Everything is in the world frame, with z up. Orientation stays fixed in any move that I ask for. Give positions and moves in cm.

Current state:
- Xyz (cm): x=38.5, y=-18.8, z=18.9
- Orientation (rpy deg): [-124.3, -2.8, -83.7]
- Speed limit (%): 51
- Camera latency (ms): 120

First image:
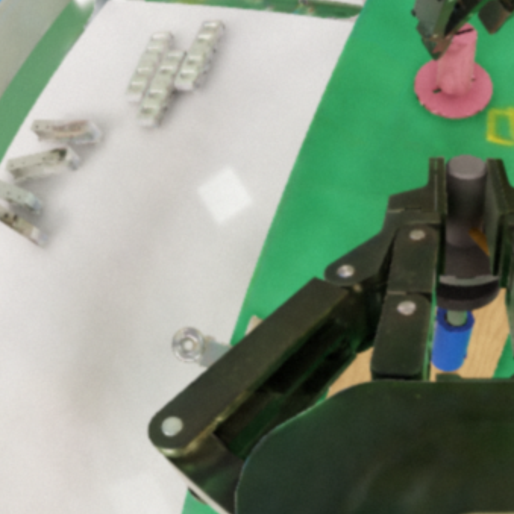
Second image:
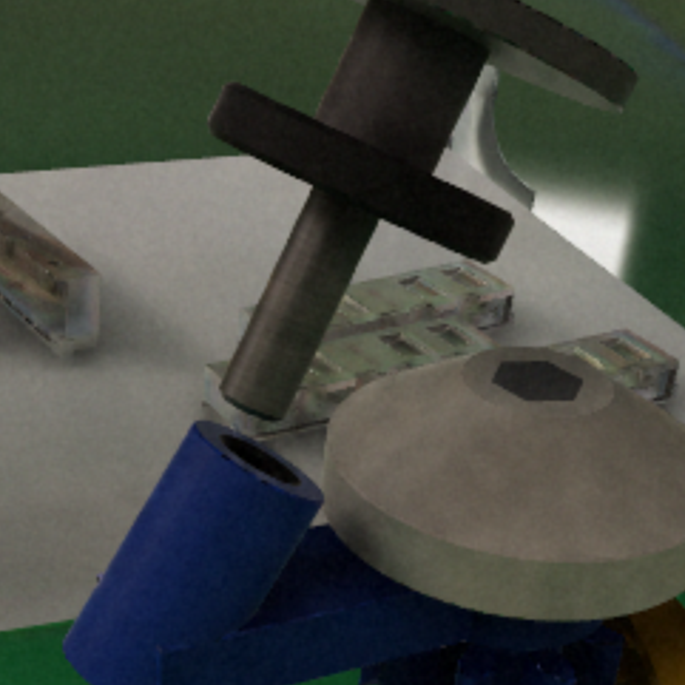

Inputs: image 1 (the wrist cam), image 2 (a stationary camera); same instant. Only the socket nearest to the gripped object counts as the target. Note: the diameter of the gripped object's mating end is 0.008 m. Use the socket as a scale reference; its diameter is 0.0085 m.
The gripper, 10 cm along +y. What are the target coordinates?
x=38.5, y=-8.8, z=18.9
